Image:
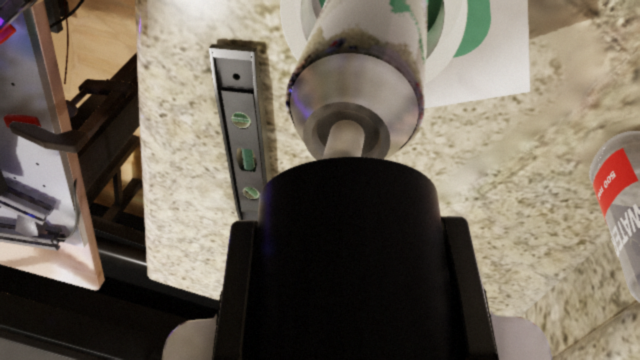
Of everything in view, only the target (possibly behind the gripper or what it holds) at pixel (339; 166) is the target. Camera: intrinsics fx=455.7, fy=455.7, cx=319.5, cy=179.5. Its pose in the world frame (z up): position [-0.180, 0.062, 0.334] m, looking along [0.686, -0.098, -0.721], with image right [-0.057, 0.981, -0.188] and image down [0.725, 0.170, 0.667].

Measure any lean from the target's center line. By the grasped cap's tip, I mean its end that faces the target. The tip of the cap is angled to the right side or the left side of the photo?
It is angled to the left side.
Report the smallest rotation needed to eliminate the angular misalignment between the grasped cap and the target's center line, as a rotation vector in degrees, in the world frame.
[12, -17, 0]
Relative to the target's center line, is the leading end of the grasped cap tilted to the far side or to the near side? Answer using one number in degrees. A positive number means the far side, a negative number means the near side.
-16
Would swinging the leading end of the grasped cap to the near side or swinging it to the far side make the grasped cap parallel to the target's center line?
Far side
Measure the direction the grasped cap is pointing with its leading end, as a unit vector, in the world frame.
[-0.28, -0.20, -0.94]
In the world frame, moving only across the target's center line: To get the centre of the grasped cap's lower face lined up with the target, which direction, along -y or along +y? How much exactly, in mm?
-y, 4.9 mm
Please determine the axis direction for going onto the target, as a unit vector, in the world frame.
[0.00, 0.00, -1.00]
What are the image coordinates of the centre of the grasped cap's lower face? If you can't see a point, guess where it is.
(347, 203)
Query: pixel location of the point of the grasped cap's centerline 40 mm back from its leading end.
(353, 347)
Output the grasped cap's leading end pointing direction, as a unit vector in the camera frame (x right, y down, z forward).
[0.00, -0.86, 0.50]
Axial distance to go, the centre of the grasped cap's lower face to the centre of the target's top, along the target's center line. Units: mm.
15.8 mm
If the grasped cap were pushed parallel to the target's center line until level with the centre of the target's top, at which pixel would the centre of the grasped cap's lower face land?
(354, 168)
